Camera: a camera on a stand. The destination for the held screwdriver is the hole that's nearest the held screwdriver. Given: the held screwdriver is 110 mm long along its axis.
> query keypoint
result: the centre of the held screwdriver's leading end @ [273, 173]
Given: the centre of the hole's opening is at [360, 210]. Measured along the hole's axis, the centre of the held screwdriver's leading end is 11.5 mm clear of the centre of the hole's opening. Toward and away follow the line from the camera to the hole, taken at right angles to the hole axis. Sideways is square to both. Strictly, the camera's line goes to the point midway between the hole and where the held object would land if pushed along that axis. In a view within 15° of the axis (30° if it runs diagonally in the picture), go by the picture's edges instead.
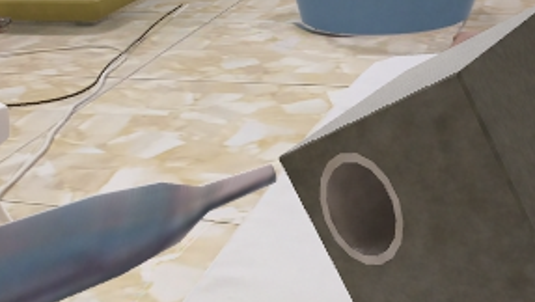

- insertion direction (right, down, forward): [0.55, -0.44, 0.71]
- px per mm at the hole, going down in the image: 6.6
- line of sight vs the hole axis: 33°
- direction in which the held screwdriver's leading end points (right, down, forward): [0.68, -0.32, 0.66]
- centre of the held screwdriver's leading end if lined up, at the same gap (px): [326, 240]
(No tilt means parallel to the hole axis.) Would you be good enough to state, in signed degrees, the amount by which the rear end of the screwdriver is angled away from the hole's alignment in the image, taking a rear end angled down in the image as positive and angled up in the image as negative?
-10°
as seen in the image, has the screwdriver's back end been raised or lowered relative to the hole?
it's been raised.
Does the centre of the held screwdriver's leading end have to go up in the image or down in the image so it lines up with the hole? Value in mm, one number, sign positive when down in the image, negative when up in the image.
12.3
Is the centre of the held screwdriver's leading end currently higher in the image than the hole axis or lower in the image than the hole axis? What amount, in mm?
12.3 mm higher
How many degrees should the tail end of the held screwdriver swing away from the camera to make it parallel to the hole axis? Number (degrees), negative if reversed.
-3
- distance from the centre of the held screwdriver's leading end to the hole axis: 12.3 mm
